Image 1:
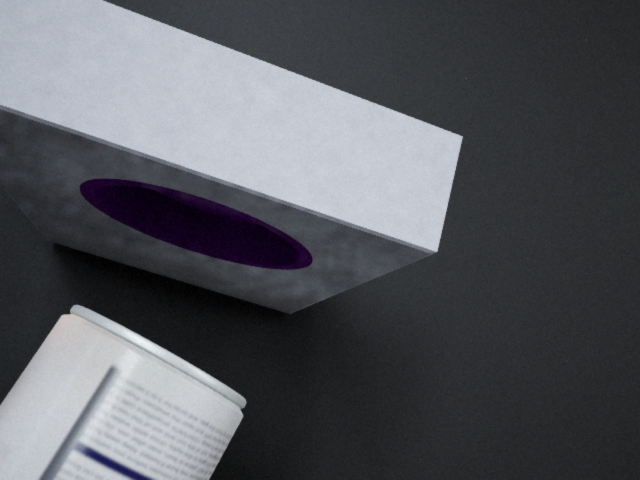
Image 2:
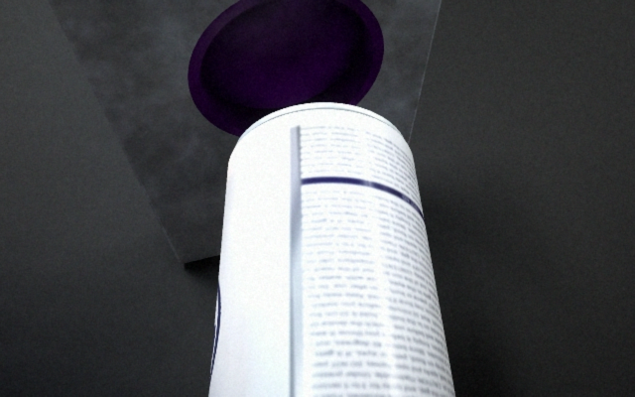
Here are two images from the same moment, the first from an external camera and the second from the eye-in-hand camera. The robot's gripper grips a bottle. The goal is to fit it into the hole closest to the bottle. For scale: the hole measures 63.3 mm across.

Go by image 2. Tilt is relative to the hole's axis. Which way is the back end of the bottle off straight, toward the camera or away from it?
Toward the camera, by 4°.
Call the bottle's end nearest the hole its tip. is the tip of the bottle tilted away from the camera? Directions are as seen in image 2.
yes
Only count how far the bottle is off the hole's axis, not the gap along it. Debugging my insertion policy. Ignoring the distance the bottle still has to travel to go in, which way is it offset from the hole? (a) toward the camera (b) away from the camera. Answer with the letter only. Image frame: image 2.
b
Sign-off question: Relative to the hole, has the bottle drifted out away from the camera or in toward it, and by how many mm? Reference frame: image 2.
Out away from the camera, 6 mm
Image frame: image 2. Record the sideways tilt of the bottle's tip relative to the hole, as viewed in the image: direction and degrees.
Right, 13°
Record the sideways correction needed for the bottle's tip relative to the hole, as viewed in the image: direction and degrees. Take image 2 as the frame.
Left, 13°
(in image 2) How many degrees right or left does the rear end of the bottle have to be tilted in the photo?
13° right.
